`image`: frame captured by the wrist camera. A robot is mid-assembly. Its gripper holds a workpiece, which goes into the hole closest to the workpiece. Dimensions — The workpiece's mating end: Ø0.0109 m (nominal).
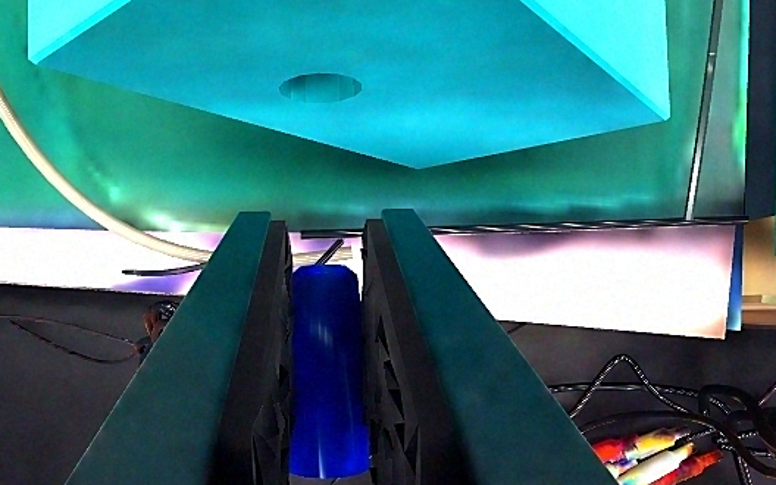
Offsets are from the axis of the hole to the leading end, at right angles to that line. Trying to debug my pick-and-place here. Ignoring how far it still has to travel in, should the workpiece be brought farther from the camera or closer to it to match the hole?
Farther

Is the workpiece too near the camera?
Yes

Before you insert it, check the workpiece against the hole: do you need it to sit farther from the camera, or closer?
Farther
